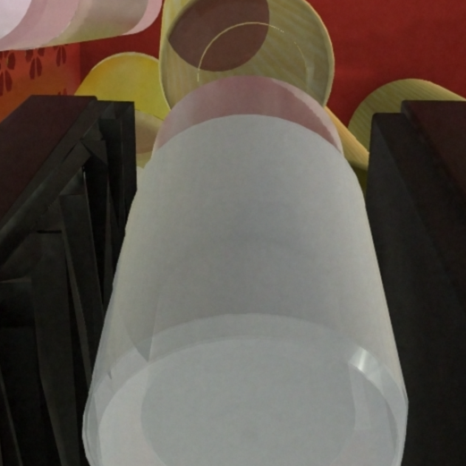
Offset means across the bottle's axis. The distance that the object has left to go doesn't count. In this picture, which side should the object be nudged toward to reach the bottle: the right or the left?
It should be nudged toward the right.

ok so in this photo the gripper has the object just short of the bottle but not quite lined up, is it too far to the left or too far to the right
too far to the left

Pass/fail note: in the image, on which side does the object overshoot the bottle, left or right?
Left

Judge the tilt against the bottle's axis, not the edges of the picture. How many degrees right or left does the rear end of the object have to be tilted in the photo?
6° right.

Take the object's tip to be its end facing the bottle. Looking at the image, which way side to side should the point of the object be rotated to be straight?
Left

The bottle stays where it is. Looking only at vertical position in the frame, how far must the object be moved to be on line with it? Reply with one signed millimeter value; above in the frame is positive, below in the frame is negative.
+4.0 mm

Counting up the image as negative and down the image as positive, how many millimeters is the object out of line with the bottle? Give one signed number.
+4.0 mm

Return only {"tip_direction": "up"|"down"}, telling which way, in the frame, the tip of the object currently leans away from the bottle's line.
{"tip_direction": "up"}

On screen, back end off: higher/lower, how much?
Lower, 11°
